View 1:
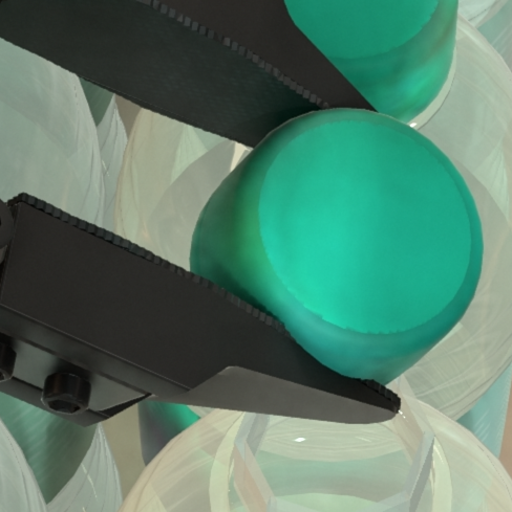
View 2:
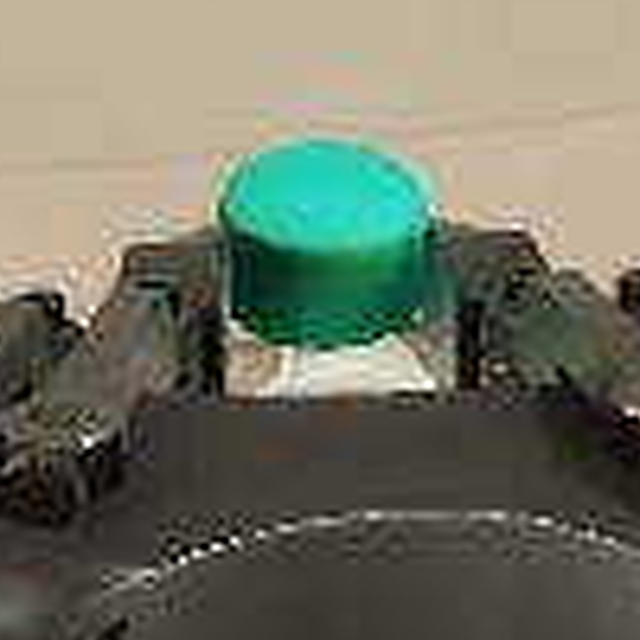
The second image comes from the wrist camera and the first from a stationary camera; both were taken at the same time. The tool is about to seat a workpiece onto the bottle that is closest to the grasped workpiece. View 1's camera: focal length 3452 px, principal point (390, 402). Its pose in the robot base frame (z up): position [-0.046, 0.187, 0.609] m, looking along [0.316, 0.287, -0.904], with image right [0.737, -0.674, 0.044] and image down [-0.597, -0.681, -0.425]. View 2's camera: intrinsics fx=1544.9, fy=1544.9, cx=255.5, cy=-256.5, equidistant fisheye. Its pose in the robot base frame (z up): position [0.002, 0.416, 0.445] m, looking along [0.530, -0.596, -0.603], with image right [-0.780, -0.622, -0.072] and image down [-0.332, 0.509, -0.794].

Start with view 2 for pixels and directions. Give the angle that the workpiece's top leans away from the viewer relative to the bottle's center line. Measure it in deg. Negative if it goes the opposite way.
19
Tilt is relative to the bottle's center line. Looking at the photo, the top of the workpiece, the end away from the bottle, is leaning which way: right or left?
right
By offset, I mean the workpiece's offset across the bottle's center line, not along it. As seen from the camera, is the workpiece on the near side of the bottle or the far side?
near
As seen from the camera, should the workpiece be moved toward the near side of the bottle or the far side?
far
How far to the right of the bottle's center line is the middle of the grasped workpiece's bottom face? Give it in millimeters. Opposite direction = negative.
-3
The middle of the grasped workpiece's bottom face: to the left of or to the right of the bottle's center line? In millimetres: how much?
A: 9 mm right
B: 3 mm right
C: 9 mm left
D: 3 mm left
D
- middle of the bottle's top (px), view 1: (334, 437)
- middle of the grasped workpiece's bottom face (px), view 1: (313, 277)
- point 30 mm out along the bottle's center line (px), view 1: (341, 332)
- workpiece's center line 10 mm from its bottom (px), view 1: (342, 249)
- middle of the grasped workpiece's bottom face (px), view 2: (321, 287)
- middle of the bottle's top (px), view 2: (348, 381)
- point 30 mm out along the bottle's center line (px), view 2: (343, 288)
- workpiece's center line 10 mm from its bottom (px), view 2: (322, 234)
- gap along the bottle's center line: 37 mm
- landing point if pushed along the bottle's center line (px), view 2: (330, 403)
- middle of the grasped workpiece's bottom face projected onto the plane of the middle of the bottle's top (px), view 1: (306, 410)
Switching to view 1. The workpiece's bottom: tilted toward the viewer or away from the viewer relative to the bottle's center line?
away
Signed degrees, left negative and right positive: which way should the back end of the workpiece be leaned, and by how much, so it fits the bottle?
-19°
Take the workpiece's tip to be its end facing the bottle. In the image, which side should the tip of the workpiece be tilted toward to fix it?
Right
